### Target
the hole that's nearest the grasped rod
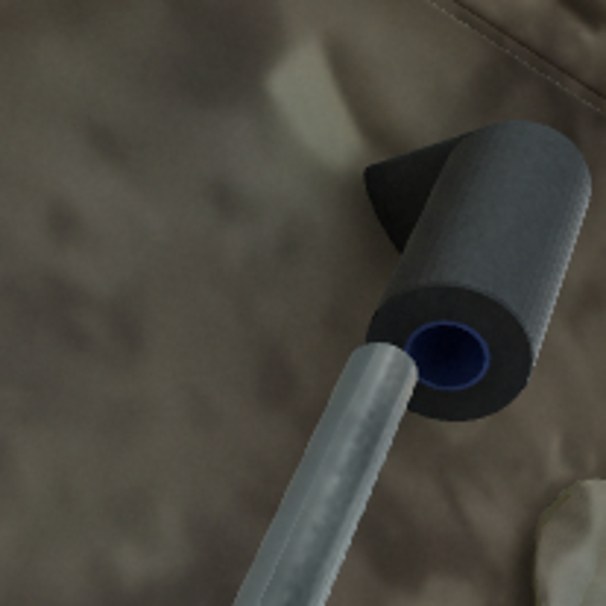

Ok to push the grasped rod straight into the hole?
Not yet. Shift the grasped rod 6.5 mm right and 5.1 mm farther from the camera. Then guide it straight in.

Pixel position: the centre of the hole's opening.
[446, 356]

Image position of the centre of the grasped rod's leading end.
[383, 367]

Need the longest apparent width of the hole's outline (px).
77 px

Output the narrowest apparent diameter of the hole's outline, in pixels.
61 px

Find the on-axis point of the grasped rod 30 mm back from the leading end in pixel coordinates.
[308, 537]

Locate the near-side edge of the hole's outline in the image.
[459, 327]

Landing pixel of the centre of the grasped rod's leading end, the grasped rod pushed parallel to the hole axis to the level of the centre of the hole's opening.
[410, 308]
